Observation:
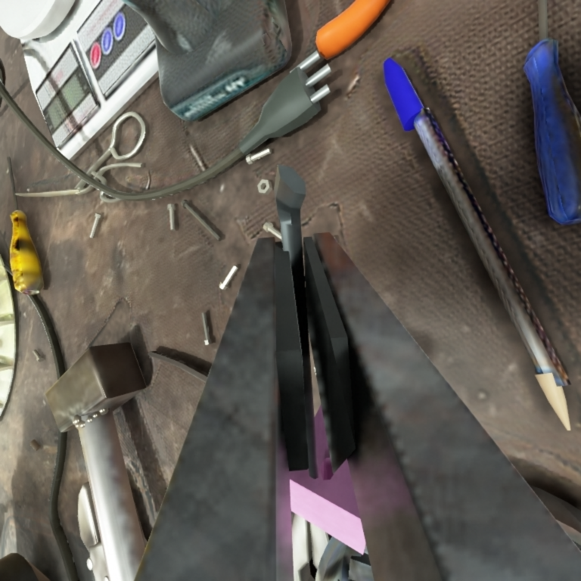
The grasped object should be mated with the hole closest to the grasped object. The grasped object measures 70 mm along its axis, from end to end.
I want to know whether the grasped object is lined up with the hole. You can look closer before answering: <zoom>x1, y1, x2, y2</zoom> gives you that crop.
<zoom>200, 330, 400, 530</zoom>
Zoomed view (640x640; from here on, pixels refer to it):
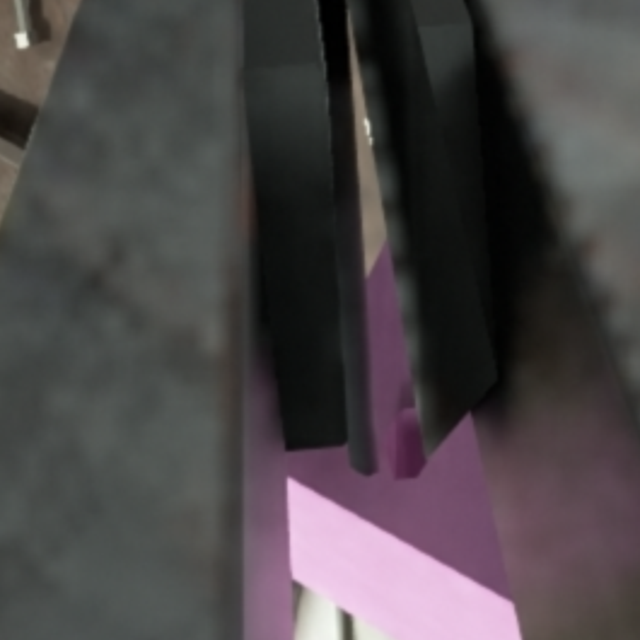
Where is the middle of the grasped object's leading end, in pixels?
[371, 474]
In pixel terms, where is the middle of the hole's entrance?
[409, 441]
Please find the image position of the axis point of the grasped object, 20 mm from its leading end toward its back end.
[346, 243]
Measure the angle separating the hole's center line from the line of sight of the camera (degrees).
23
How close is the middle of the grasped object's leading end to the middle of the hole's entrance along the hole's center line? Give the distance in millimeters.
1 mm
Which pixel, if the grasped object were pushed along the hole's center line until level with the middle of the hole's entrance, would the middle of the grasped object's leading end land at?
[371, 480]
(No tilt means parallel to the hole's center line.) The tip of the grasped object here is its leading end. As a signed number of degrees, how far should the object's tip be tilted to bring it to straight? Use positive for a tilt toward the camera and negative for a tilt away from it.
-25°
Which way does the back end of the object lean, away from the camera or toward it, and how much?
Away from the camera, 25 degrees.
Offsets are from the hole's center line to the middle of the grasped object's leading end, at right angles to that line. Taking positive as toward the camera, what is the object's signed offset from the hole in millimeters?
+3 mm
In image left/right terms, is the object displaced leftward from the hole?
Yes
